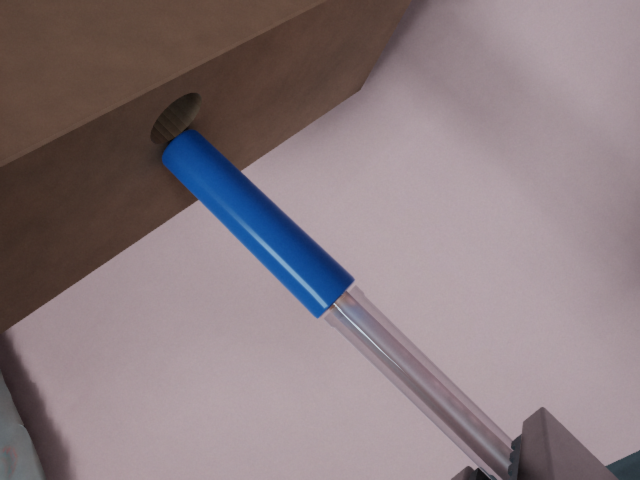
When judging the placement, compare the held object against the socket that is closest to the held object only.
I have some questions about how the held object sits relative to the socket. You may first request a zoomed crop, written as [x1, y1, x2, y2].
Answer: [100, 30, 370, 300]
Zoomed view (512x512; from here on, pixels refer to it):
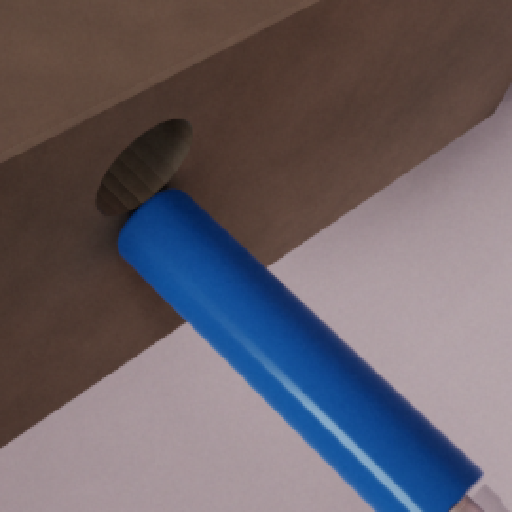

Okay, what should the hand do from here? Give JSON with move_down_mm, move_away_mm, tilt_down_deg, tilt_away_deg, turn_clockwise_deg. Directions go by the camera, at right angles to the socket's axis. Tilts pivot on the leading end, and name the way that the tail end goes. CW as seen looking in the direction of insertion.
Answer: {"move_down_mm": -3.2, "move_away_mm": -8.0, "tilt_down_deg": 1, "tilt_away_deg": -1, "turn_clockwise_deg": 0}
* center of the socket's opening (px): (145, 168)
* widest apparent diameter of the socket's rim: 127 px
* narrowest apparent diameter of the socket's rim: 53 px
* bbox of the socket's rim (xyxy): [95, 118, 193, 216]
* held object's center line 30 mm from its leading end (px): (366, 430)
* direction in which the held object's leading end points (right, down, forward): [-0.72, -0.69, 0.10]

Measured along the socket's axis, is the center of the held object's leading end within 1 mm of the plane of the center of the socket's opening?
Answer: yes
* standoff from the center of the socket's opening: 0 mm
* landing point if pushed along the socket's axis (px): (145, 216)
